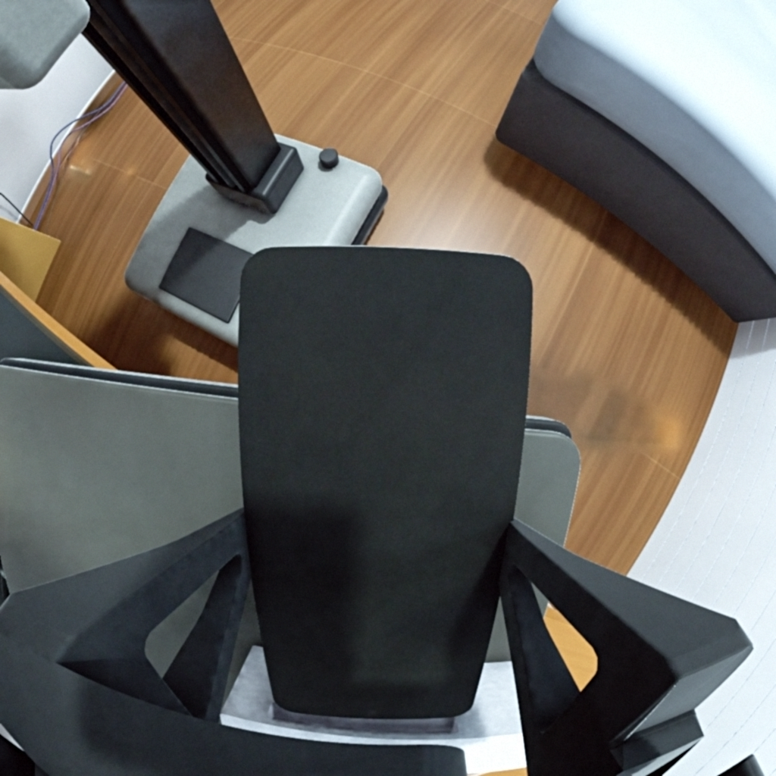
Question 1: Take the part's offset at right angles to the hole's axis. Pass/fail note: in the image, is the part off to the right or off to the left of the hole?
Off to the right

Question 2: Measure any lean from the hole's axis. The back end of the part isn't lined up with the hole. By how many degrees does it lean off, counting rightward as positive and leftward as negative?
-3°

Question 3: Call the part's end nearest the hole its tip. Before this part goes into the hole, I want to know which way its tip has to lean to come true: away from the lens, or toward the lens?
Toward the lens

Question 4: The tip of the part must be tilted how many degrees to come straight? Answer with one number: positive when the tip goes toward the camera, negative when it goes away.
+5°
